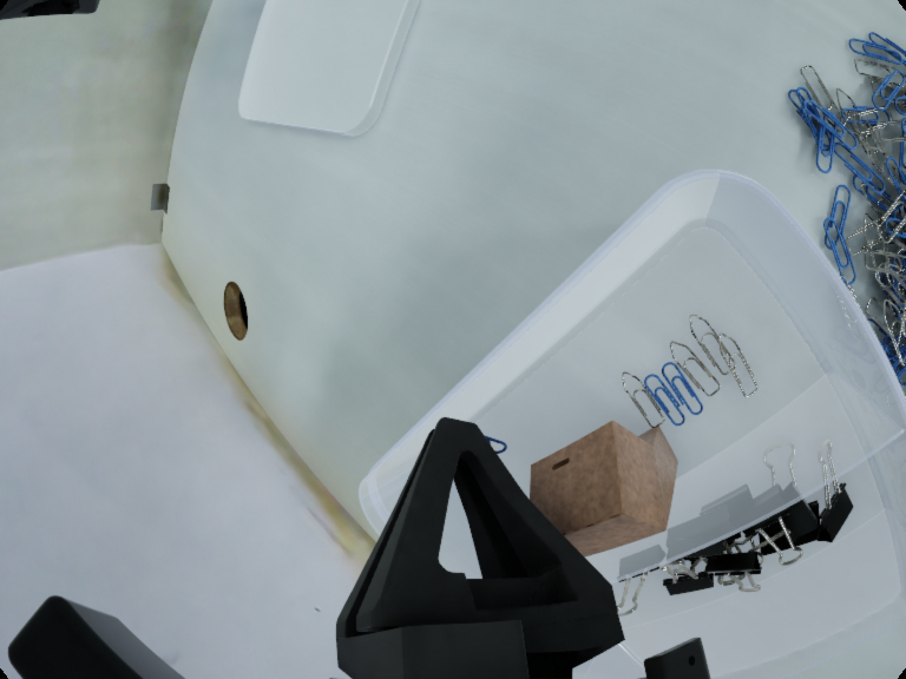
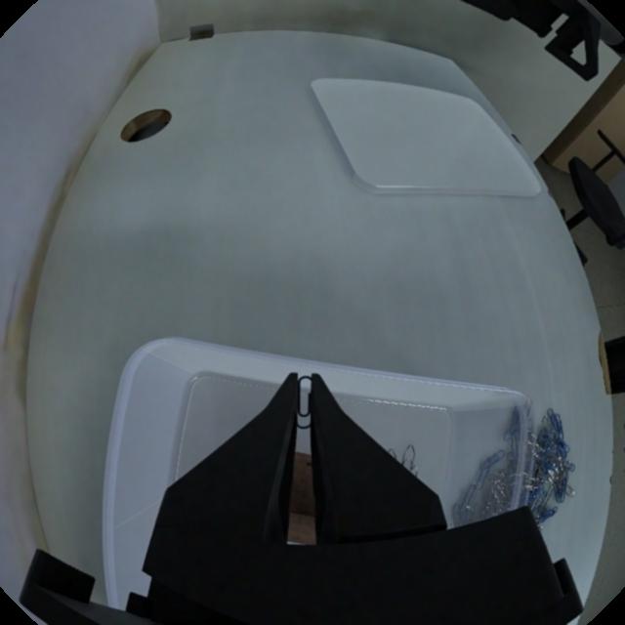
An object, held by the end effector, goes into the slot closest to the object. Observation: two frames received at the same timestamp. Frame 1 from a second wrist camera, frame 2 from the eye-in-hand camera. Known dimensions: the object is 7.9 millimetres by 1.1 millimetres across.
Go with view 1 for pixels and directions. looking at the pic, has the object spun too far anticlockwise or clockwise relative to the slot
anticlockwise
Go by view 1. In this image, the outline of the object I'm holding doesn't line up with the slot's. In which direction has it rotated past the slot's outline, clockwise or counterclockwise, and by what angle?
Counterclockwise, 7.4°.
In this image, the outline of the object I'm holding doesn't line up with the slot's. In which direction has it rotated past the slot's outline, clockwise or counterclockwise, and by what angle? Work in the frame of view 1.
Counterclockwise, 7.4°.
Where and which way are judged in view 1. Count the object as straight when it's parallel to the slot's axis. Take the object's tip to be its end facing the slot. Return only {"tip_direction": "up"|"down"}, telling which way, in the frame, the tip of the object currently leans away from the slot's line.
{"tip_direction": "up"}
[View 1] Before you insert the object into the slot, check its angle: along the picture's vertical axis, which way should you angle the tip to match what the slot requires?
Down
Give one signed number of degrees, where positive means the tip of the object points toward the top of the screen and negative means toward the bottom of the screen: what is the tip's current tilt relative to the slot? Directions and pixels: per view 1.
7.9
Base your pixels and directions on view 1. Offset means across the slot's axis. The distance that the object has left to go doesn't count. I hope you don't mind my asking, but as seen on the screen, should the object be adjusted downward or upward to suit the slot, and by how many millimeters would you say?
Upward, 5 mm
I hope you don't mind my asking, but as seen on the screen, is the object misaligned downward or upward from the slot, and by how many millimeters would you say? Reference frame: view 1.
Downward, 5 mm
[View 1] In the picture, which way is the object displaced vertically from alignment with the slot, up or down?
Down
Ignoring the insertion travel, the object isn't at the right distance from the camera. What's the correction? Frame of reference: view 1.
Bring it closer to the camera.
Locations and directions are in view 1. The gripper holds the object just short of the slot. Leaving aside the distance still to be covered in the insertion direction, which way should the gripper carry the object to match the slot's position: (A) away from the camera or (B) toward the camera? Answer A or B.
B
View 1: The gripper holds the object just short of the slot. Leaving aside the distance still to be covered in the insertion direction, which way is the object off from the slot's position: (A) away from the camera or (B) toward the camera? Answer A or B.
A
